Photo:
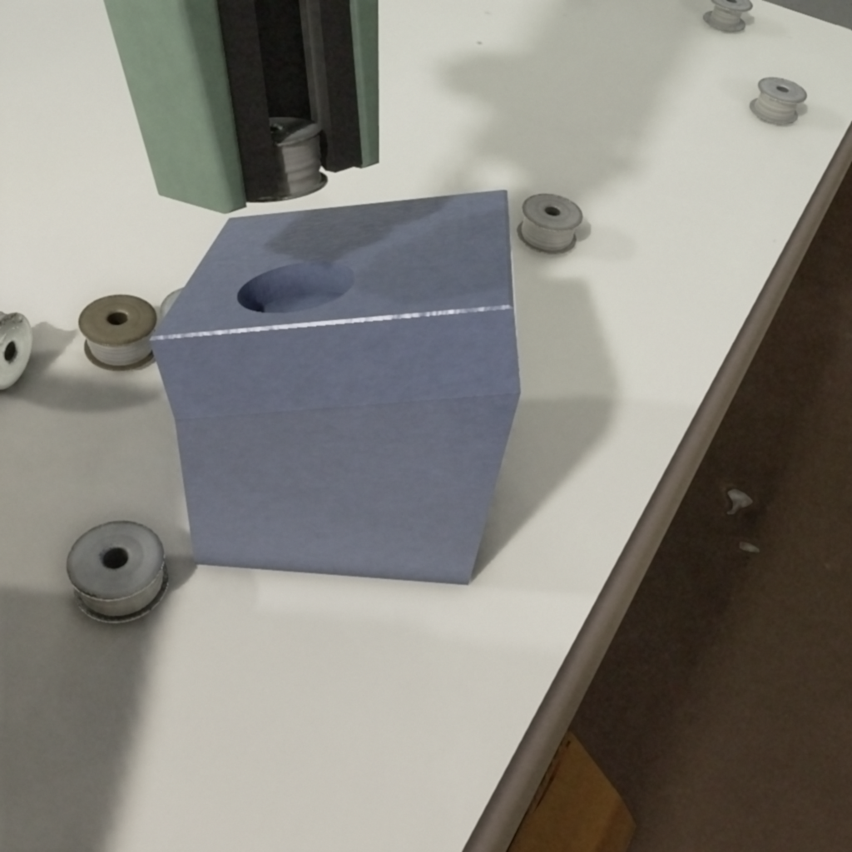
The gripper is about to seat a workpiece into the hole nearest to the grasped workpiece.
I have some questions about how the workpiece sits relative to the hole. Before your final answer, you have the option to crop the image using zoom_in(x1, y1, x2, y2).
zoom_in(180, 110, 440, 370)
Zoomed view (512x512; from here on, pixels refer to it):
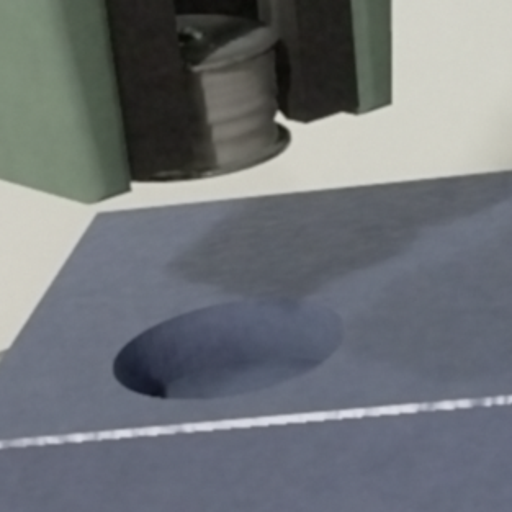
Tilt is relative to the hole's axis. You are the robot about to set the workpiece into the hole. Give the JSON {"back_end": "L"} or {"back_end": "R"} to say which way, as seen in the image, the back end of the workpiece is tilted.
{"back_end": "R"}
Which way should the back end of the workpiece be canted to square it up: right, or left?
It should be canted left.
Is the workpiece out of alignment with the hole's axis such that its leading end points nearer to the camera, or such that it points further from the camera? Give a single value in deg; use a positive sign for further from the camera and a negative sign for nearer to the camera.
-0.8
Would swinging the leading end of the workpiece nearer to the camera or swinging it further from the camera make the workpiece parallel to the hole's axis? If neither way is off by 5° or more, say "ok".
ok
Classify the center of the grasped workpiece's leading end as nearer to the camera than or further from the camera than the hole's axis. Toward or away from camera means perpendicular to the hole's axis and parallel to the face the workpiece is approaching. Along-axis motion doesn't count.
further
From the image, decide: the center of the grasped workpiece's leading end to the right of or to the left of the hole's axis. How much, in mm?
left, 0.4 mm
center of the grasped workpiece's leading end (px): [184, 155]
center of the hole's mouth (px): [229, 346]
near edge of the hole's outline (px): [239, 394]
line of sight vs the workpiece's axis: 74.0°
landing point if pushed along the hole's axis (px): [224, 341]
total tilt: 4.3°
